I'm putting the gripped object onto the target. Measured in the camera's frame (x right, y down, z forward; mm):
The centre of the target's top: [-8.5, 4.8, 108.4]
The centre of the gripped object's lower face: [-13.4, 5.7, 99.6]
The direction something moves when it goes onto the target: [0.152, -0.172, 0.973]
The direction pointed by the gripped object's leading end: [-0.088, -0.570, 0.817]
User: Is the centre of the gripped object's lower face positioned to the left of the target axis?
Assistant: Yes

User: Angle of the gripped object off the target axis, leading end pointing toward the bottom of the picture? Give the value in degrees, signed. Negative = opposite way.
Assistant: -25

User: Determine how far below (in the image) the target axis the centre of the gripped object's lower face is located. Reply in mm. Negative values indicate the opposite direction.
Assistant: -1

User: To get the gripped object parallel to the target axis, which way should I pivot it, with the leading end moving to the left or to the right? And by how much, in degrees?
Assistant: 13° right
